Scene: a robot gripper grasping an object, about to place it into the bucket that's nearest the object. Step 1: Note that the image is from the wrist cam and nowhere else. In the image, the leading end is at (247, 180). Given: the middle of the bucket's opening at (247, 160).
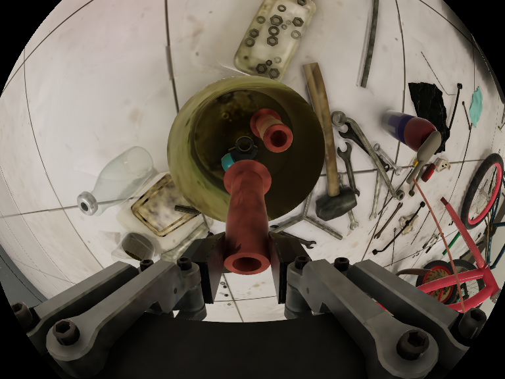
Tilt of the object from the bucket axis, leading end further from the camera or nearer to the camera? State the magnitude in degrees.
6° nearer
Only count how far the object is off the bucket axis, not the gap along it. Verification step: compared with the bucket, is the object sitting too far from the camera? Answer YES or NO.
YES
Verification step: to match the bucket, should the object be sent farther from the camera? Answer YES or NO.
NO
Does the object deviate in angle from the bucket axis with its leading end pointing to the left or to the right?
right
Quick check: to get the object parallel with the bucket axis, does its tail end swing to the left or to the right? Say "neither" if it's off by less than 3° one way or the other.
right
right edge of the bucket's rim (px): (323, 153)
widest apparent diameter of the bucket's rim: 156 px
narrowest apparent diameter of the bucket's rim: 146 px
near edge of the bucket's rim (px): (237, 77)
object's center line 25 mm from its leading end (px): (247, 197)
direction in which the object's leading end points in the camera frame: [-0.02, -0.60, 0.80]
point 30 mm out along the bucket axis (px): (248, 173)
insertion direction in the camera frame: [-0.07, -0.50, 0.87]
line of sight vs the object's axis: 34°
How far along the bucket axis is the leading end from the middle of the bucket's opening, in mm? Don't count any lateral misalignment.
Hard to tell from this far: roughly 7 to 26 mm. A closer look would settle it.
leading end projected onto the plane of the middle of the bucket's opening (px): (246, 170)
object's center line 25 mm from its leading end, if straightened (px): (249, 194)
